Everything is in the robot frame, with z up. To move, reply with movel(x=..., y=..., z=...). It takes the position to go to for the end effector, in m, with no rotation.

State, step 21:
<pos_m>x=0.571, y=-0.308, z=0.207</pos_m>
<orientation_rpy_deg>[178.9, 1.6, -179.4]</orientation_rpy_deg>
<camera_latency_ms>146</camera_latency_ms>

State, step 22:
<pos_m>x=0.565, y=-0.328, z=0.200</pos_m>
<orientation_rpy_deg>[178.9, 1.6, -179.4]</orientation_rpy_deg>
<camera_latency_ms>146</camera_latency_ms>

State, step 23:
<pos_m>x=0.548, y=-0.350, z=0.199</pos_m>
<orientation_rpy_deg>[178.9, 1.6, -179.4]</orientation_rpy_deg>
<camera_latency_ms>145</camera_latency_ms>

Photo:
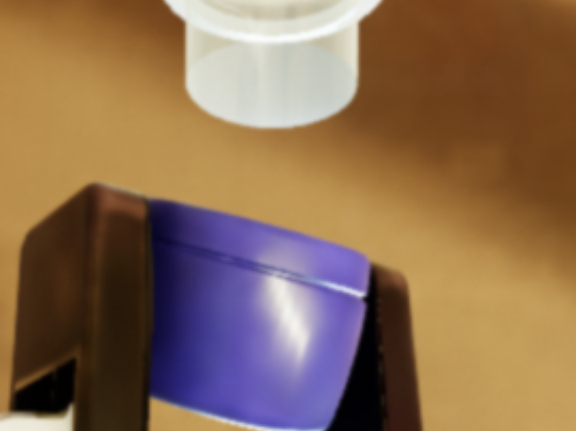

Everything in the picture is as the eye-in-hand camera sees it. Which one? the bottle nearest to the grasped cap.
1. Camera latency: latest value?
145 ms

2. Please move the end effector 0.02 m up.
movel(x=0.548, y=-0.350, z=0.219)

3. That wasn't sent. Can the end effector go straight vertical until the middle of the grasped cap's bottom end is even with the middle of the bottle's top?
movel(x=0.548, y=-0.350, z=0.178)
